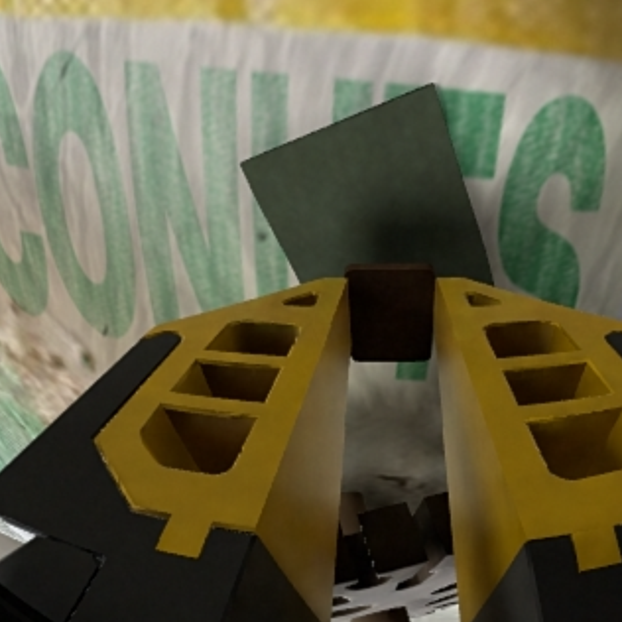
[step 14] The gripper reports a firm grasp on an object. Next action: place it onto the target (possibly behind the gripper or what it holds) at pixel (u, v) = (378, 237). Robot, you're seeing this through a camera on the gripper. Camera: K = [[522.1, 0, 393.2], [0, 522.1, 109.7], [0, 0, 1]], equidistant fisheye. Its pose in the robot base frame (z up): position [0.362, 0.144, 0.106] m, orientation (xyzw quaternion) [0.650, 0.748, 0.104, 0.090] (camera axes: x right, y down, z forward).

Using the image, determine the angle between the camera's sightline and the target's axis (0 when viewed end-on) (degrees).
30
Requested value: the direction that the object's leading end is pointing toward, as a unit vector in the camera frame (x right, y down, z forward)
[0.00, -0.33, 0.94]
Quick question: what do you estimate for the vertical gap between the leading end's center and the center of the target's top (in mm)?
26.0
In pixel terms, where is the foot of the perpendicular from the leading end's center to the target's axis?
(374, 304)
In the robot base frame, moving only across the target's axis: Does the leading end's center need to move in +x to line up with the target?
No
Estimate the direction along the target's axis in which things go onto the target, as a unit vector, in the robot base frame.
[0.00, 0.00, -1.00]
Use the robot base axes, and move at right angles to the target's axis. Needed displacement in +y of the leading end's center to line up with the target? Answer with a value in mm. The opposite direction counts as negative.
-3.2
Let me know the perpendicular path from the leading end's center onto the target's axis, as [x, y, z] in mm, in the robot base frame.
[-1.6, -3.2, 0.0]
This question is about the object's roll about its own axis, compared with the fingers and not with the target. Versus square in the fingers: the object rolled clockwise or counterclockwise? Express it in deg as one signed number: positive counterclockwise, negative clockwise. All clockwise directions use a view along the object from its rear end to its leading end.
0
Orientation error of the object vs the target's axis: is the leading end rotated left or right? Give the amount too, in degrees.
0°
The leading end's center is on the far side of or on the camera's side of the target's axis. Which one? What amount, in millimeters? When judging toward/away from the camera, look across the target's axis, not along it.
1.9 mm to the far side
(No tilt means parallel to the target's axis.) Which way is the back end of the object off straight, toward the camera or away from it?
Away from the camera, by 4°.
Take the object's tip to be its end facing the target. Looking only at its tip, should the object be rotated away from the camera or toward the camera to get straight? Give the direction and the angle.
Away from the camera, 4°
